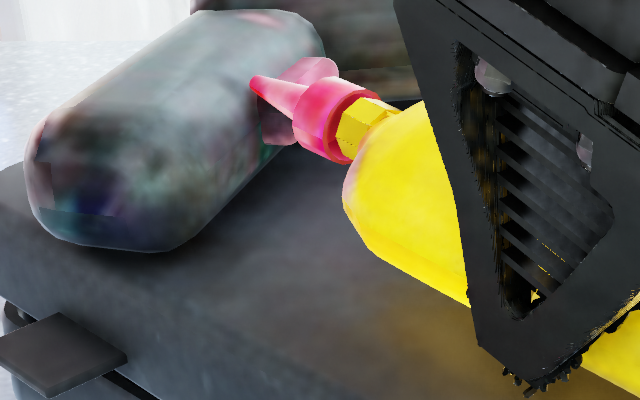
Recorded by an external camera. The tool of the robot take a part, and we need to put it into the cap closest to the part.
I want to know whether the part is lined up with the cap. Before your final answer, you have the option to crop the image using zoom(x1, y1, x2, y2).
zoom(260, 20, 470, 230)
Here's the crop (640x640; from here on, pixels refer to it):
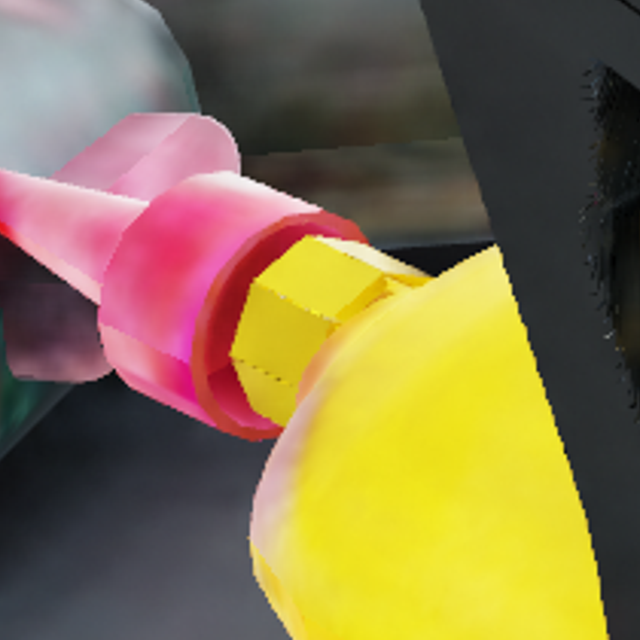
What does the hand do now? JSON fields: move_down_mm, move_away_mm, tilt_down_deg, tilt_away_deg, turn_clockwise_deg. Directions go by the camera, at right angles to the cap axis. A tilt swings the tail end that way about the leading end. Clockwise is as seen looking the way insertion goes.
{"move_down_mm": 0.7, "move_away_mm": 0.1, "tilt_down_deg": 0, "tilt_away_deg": -1, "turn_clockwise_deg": 0}
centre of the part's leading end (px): [306, 326]
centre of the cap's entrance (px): [285, 326]
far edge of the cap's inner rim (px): [352, 358]
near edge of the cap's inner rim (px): [215, 292]
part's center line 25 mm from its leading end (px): [529, 435]
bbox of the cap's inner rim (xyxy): [202, 222, 367, 427]
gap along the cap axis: 2.2 mm
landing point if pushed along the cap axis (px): [288, 318]
